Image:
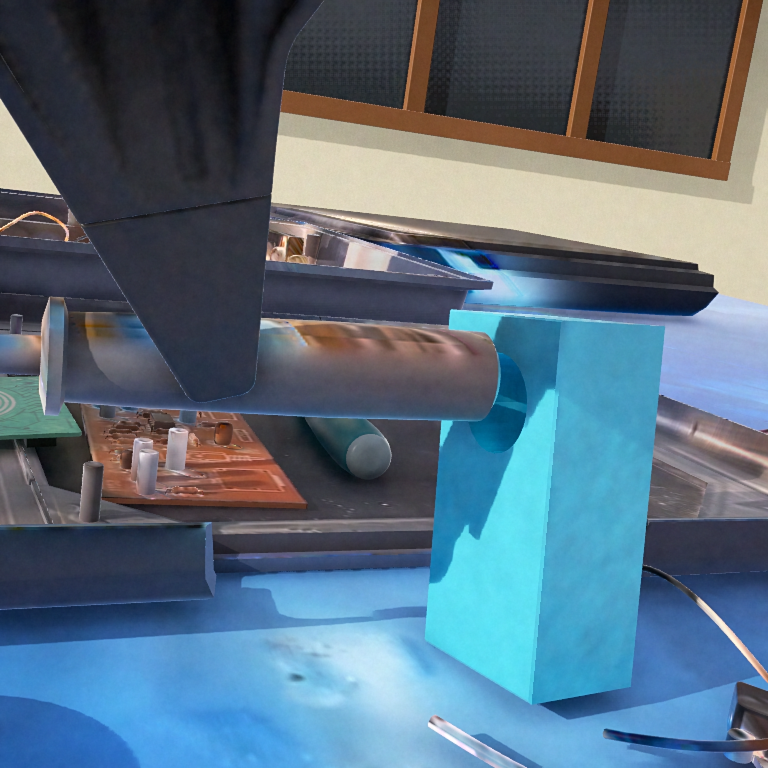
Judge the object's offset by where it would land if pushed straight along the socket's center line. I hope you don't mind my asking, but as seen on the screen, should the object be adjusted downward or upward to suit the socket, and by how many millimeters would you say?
Downward, 5.0 mm
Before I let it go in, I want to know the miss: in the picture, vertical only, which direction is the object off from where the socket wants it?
Up
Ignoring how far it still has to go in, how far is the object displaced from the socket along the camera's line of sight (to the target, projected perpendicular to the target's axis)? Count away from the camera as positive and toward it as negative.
-3.3 mm
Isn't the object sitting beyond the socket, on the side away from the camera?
No
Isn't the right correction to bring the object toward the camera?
No
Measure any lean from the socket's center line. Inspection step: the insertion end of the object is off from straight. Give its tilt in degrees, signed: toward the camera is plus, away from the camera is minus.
12°
